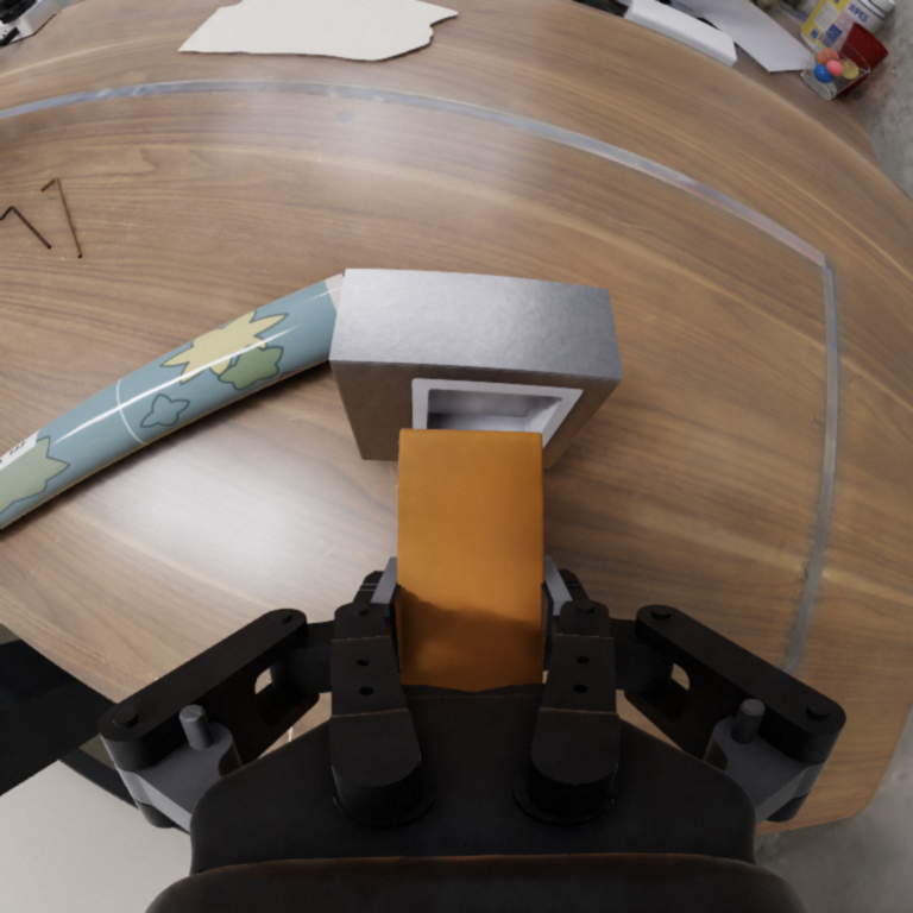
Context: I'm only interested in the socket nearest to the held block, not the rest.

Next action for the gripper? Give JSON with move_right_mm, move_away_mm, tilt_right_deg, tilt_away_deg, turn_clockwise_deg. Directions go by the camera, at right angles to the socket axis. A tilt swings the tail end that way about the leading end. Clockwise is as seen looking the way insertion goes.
{"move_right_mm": 5.6, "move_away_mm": 18.9, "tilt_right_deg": 1, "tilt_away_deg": -10, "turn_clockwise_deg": 6}
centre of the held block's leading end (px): (470, 445)
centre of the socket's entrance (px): (486, 425)
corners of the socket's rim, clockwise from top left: (428, 388), (563, 397), (527, 453), (425, 448)
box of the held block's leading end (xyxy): [399, 426, 543, 459]
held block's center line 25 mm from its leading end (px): (468, 519)
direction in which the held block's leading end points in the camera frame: [0.03, -0.99, 0.17]
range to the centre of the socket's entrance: 18.4 cm
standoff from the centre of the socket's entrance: 16 mm
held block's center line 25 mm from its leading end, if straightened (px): (469, 517)
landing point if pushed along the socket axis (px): (471, 404)
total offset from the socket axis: 20 mm
